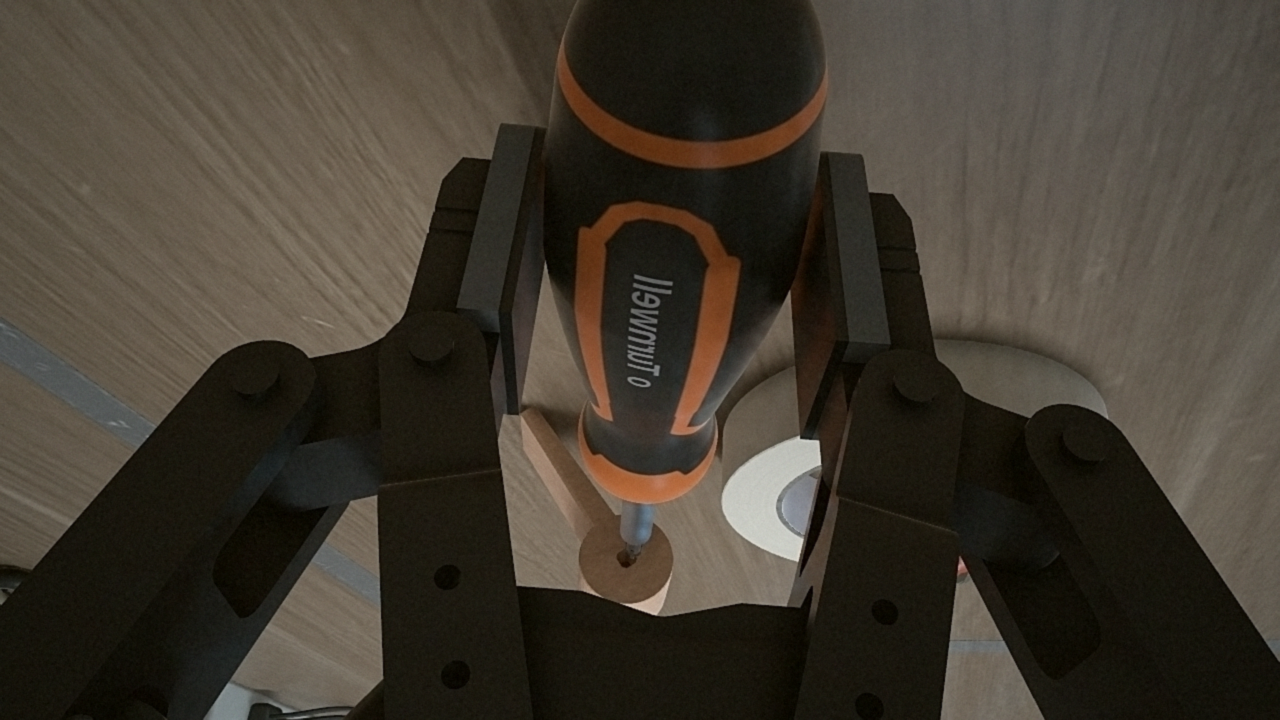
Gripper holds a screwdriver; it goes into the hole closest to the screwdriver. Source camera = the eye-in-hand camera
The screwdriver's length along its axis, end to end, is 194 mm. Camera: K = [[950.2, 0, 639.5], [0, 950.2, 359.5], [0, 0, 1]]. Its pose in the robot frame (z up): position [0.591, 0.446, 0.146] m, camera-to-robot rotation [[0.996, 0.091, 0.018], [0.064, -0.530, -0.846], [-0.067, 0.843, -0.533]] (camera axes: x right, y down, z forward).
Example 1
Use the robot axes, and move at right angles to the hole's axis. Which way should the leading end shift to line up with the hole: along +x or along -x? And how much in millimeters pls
-x, 1.5 mm
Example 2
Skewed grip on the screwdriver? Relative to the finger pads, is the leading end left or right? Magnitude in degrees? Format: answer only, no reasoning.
0°
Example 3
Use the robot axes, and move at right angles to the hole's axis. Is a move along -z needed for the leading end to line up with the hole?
Yes
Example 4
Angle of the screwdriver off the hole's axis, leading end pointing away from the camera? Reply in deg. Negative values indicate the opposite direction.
1
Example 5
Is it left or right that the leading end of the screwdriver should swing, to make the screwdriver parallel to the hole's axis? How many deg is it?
Left, 1°
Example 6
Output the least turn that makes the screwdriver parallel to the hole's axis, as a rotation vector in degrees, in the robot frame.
[-1, 0, -1]
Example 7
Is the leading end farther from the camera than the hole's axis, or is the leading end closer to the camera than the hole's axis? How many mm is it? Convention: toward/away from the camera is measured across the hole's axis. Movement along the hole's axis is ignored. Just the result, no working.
Closer, 1.6 mm
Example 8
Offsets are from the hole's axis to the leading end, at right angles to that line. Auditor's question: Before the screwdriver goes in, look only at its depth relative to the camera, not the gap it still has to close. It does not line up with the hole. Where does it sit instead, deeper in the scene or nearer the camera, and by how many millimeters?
Nearer the camera, 1.6 mm
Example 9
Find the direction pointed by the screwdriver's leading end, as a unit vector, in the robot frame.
[0.01, -1.00, -0.02]
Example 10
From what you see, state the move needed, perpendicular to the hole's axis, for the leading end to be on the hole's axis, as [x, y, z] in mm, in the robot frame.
[-1.5, 0.0, -1.7]
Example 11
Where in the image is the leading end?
(632,555)
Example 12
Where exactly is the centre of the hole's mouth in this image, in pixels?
(626,557)
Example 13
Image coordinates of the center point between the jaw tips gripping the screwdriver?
(674,210)
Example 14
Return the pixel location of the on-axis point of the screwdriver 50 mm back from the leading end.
(641,484)
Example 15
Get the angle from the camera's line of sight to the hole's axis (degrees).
20°
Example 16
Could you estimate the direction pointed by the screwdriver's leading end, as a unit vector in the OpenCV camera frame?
[-0.05, 0.52, 0.86]
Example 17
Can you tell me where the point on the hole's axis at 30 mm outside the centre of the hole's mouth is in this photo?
(632,517)
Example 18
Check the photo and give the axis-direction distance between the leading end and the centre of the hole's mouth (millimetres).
6.8 mm
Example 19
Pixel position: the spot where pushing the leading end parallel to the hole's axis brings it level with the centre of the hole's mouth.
(631,564)
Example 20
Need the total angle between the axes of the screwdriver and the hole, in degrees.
1°
